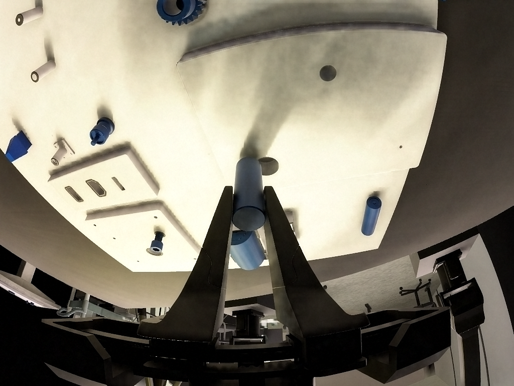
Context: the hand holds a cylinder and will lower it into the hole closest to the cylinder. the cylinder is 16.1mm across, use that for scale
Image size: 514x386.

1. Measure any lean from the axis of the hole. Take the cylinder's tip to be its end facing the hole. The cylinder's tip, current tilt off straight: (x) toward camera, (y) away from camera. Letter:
y
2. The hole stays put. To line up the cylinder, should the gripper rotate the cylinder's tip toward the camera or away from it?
Rotate the tip 13° toward the camera.
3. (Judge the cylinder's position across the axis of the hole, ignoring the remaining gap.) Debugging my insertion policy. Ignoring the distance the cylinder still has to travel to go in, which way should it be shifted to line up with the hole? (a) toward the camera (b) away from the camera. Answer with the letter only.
b
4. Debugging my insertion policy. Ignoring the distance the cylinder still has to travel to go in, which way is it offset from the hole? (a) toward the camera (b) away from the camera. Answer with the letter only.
a
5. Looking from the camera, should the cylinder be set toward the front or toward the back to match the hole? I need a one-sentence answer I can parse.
It should be set toward the back.
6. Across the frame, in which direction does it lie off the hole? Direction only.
left
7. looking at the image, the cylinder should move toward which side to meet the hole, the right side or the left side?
the right side
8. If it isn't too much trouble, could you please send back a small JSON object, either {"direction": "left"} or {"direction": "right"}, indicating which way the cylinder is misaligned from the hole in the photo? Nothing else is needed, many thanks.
{"direction": "left"}
